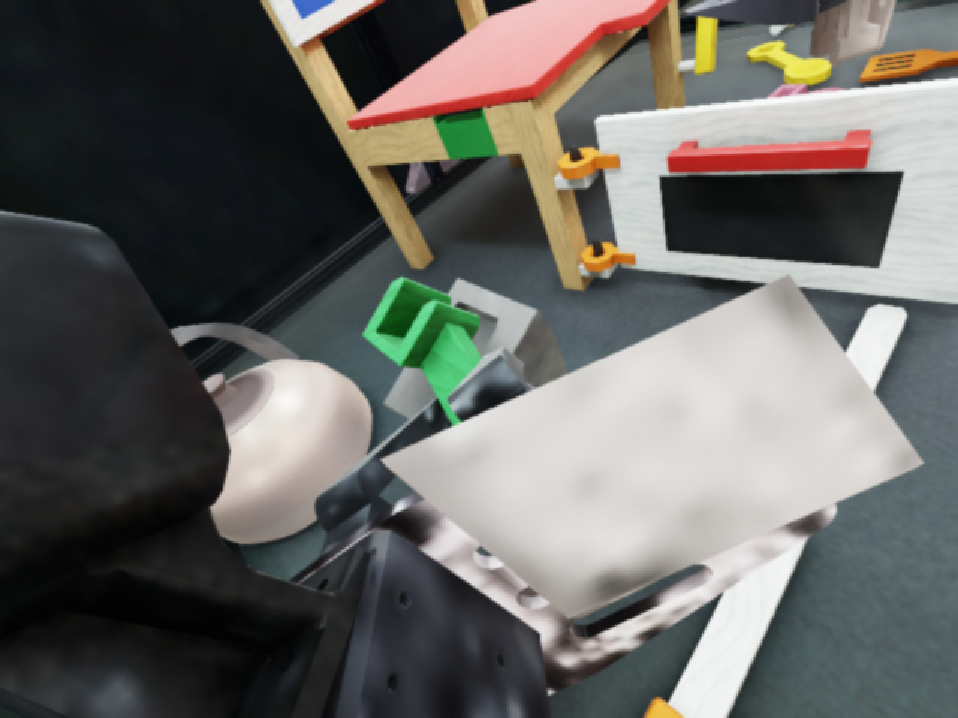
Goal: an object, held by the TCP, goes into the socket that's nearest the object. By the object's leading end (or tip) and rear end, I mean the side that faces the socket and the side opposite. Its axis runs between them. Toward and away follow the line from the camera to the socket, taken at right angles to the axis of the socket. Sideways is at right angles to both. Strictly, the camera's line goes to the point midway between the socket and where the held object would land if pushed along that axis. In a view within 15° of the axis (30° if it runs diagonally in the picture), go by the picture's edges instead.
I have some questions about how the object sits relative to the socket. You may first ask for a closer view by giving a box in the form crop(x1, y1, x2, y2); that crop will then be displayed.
crop(340, 270, 520, 450)
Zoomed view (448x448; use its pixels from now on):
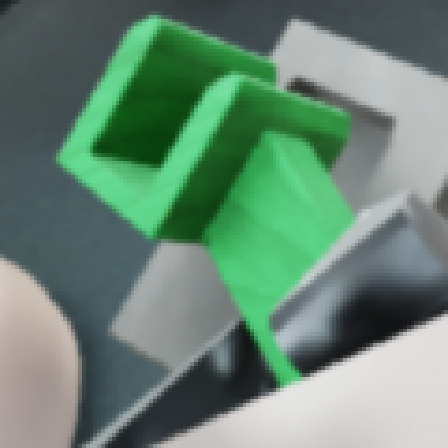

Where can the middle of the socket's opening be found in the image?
[302, 169]

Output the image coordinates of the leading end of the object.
[274, 155]

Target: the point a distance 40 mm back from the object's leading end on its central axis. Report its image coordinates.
[144, 123]

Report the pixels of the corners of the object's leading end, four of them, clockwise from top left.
[268, 59], [360, 122], [280, 253], [194, 186]

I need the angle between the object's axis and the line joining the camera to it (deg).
31°

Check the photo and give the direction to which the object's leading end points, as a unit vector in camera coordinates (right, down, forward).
[0.45, 0.08, 0.89]

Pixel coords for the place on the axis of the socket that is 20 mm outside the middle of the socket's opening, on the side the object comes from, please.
[257, 129]

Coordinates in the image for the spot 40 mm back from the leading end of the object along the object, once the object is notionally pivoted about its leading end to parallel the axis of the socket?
[163, 59]

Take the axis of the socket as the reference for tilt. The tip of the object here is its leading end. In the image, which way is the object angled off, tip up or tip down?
Tip up

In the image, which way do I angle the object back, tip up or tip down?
Tip down

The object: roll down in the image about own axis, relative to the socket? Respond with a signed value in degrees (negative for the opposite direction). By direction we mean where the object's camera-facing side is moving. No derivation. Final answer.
10

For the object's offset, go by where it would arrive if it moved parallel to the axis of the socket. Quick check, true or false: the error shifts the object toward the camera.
True

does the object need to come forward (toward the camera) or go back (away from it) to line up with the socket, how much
back, 3.3 mm

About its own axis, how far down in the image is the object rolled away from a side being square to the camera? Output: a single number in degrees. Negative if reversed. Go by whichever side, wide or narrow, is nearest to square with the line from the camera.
20
